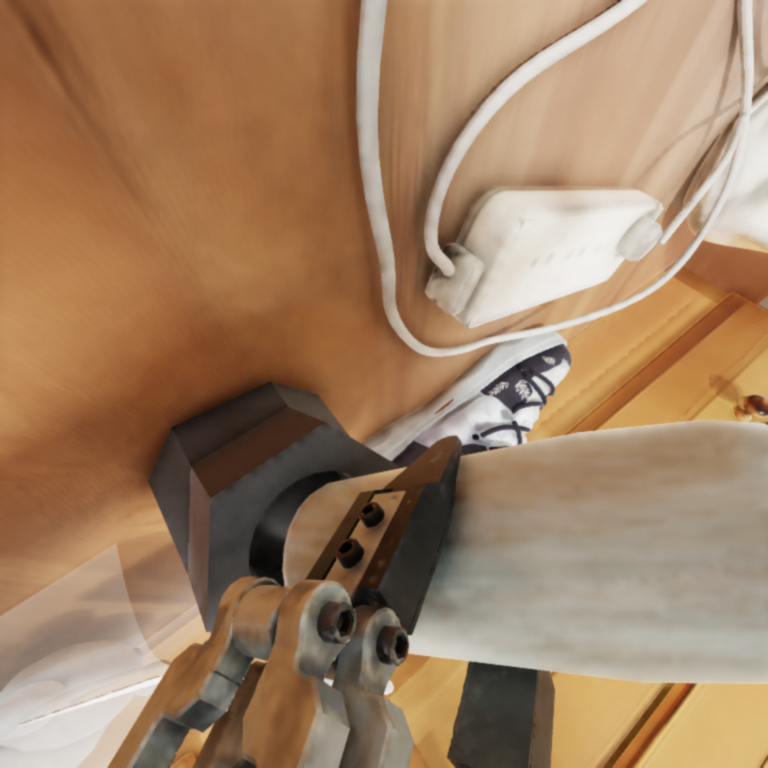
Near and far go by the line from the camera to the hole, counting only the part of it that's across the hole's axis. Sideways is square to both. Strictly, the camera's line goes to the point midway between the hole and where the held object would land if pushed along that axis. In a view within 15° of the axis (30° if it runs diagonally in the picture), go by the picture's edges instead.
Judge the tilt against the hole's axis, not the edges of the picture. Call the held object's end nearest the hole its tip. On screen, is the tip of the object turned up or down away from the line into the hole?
down
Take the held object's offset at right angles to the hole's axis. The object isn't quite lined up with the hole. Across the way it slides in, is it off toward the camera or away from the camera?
away
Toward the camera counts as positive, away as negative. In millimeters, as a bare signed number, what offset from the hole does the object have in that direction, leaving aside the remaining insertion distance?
-0.8
